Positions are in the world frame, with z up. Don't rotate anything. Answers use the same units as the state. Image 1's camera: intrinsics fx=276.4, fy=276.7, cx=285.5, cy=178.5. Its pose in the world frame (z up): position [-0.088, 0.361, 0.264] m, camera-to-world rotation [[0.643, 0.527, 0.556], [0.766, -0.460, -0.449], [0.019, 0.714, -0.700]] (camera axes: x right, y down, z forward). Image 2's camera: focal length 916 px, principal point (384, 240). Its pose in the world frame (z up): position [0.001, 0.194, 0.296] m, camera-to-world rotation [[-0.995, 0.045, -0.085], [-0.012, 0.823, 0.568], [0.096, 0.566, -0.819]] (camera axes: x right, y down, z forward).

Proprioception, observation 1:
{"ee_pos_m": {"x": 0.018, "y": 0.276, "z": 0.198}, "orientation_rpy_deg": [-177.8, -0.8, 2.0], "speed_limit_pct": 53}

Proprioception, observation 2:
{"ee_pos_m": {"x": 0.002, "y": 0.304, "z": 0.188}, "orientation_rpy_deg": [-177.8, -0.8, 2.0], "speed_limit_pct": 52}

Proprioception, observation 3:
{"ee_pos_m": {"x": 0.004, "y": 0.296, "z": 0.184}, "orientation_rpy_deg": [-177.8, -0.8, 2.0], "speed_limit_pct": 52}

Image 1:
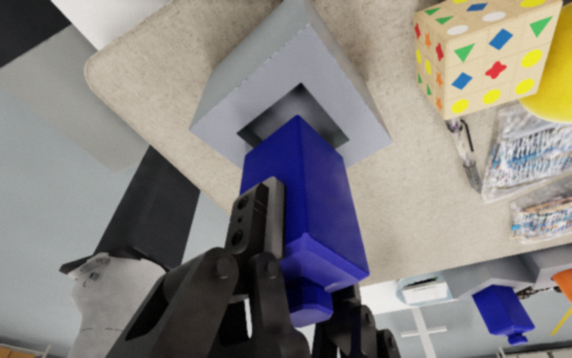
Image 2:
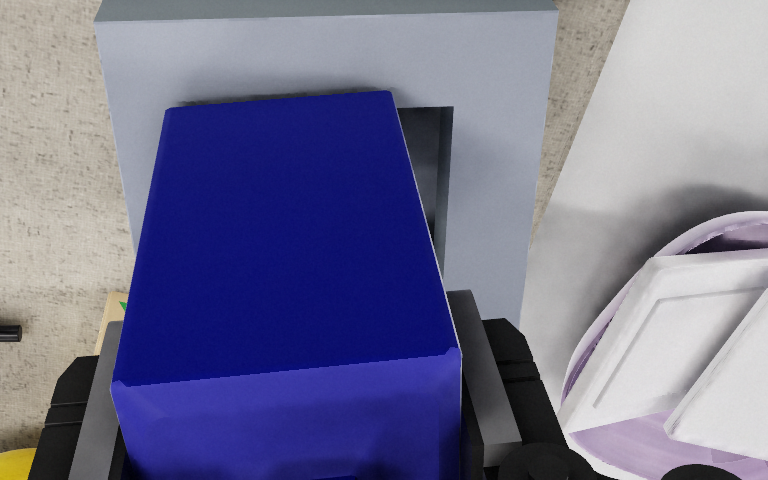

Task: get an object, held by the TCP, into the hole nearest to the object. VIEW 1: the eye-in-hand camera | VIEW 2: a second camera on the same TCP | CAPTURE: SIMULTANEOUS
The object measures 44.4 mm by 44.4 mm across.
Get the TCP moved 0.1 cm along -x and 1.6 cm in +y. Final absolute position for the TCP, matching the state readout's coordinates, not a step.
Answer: {"x": 0.003, "y": 0.312, "z": 0.184}

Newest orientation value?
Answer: [-177.8, -0.8, 2.0]

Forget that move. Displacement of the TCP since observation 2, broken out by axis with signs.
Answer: {"x": 0.002, "y": -0.008, "z": -0.004}
